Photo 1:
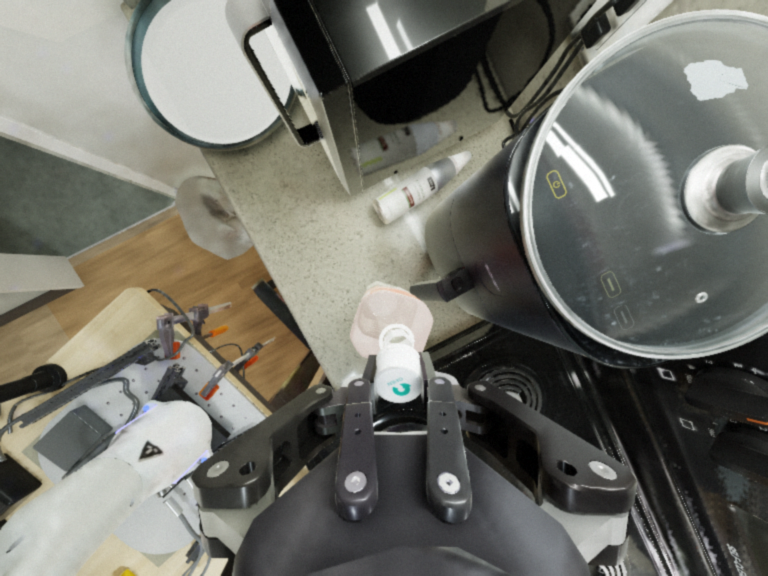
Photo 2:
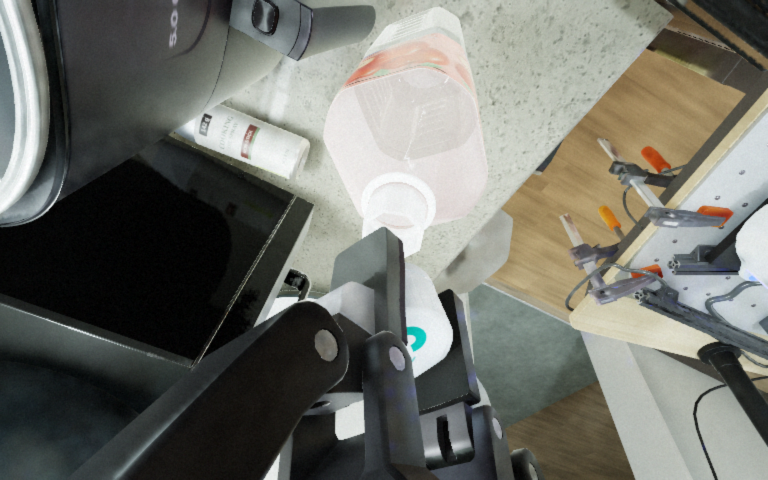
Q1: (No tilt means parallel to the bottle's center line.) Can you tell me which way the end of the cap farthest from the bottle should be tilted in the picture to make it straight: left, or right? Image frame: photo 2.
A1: Left
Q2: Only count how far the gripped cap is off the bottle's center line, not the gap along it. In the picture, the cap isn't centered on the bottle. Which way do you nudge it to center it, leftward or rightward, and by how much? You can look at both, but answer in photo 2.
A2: Leftward, 2 mm
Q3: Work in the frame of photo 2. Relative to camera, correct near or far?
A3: Near
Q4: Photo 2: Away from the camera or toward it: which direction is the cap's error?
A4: Away from the camera.
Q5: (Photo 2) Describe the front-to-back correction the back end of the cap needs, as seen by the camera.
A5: Leaning away from the camera
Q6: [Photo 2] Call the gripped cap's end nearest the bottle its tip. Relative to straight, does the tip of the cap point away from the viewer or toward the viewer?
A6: away
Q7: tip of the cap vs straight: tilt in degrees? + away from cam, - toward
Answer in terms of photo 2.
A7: +9°
